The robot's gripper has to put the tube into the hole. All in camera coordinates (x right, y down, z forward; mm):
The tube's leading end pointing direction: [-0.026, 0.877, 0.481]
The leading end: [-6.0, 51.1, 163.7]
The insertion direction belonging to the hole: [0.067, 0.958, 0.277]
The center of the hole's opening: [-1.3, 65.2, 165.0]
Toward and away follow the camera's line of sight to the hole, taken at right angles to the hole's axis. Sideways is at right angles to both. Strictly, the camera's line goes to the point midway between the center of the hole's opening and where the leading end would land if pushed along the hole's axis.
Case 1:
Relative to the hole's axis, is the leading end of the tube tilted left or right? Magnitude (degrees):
Left, 4°

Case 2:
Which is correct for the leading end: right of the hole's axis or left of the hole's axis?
Left

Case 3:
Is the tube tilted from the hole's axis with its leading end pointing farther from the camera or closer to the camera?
Farther

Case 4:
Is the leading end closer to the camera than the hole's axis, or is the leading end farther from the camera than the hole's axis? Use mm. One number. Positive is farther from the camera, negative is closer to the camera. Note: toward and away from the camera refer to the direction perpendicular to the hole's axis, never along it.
+2.9
